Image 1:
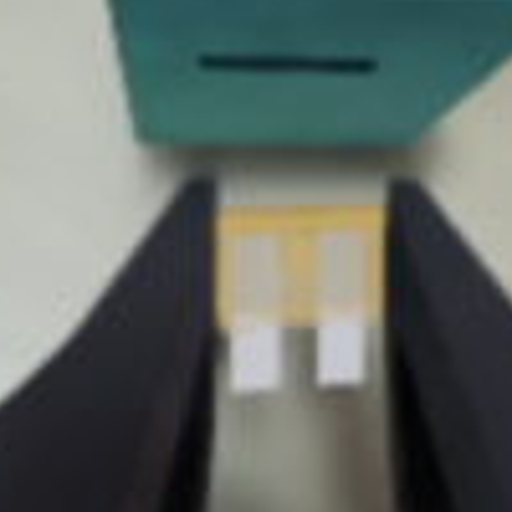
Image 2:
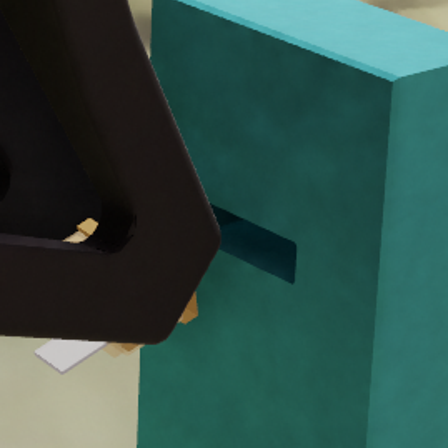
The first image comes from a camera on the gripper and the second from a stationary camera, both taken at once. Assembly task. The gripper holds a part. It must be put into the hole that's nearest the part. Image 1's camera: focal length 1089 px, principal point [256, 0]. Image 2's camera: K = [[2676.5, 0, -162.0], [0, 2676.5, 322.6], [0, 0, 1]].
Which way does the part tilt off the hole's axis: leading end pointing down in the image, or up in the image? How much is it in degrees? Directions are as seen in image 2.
Up, 16°
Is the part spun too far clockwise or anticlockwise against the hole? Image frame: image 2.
clockwise
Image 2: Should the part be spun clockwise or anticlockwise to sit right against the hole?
anticlockwise
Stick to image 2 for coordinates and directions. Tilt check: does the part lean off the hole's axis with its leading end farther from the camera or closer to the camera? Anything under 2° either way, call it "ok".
Closer
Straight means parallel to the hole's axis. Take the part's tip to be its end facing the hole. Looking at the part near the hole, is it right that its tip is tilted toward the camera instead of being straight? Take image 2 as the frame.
Yes
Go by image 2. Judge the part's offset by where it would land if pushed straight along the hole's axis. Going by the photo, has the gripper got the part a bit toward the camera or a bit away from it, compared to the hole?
A bit toward the camera, 1.0 mm.
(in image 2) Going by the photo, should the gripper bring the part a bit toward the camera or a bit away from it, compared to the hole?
A bit away from the camera, 1.0 mm.
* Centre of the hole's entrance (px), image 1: [289, 64]
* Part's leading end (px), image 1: [299, 209]
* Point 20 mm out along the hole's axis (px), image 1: [290, 256]
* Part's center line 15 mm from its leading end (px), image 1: [298, 356]
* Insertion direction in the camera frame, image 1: [0.00, -0.95, 0.30]
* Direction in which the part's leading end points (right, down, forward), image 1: [0.01, -1.00, 0.00]
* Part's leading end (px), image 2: [142, 265]
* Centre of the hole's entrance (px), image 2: [240, 238]
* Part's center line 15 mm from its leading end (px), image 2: [42, 331]
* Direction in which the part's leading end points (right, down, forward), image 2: [0.79, -0.50, 0.36]
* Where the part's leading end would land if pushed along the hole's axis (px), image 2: [245, 237]
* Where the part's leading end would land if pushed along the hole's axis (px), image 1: [297, 63]
